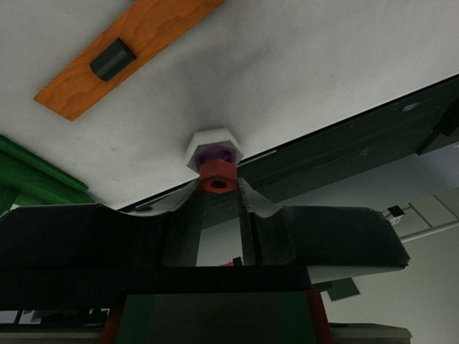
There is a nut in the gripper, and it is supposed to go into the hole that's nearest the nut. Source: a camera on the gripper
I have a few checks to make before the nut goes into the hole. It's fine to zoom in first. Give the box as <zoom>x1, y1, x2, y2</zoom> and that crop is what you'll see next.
<zoom>170, 110, 270, 210</zoom>
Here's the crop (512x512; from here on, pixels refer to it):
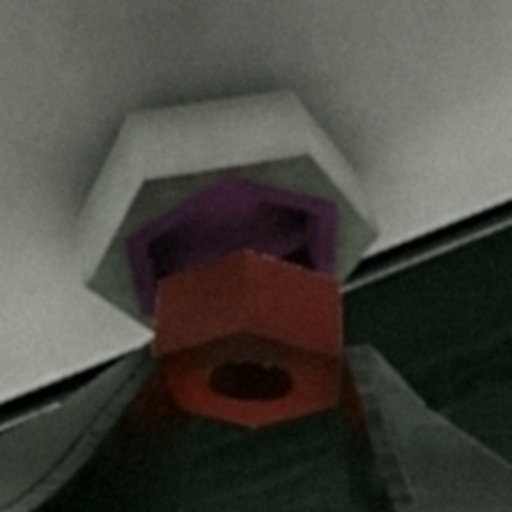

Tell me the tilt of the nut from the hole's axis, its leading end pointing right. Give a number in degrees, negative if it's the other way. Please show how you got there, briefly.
Leading end at [252, 306]
10 mm back along its center line: [249, 361]
If it were straight, that would be at [264, 356]
The difference has a component of 15.2 px left
At about 6.42 px/mm, that's 15.2 / 6.42 = 2.4 mm
Its back end leans asin(2.4 / 10) = 14° that way, so its leading end points right
Answer: 14

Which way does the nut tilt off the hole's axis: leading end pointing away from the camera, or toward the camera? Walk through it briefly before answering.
If it were straight, the nut would be seen about 53° from end-on
It's seen about 58° from end-on
Its back end leans 58 - 53 = 5° away from the camera, so its leading end points toward the camera
Answer: Toward

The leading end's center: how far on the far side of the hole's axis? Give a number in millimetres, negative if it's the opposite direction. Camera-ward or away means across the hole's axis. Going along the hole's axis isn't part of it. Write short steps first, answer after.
Leading end at [252, 306], hole at [236, 261]
Gap along the axis ≈ 10.6 mm
Pushed straight in, it lands at [240, 258]
Its miss has a component of 1.9 px toward the camera
Scale that way ≈ 3.82 px/mm
Offset = 1.9 / 3.82 = 0.5 mm
Answer: -0.5
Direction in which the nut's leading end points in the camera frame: [0.00, -0.85, 0.52]
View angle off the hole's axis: 50°
